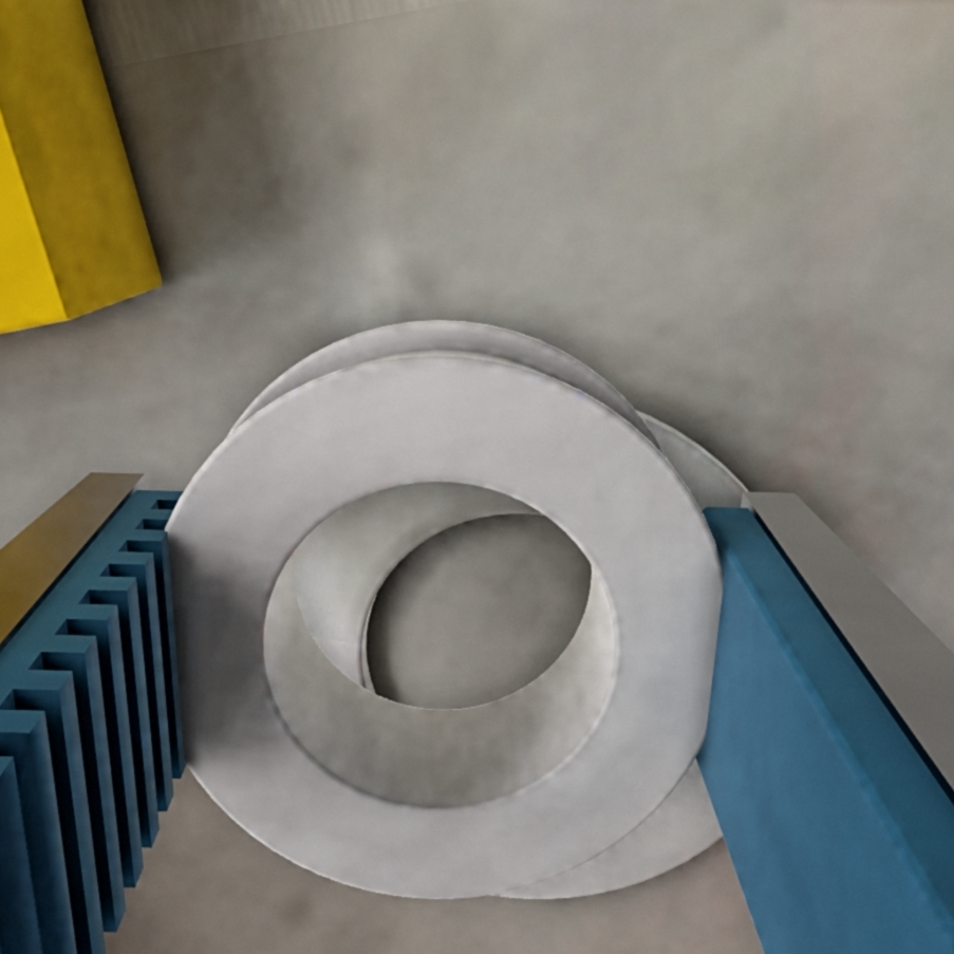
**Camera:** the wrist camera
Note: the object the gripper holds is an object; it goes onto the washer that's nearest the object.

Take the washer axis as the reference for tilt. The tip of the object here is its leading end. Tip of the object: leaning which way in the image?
Left
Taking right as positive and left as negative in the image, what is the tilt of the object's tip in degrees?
-6°
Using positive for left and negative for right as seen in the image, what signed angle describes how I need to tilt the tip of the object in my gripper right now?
-6°
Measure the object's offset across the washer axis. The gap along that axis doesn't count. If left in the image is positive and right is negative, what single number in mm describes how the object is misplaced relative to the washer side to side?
+8 mm
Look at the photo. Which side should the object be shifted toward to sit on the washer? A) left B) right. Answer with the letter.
B
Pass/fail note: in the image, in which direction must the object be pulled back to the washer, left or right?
Right
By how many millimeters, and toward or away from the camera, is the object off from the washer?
14 mm toward the camera.
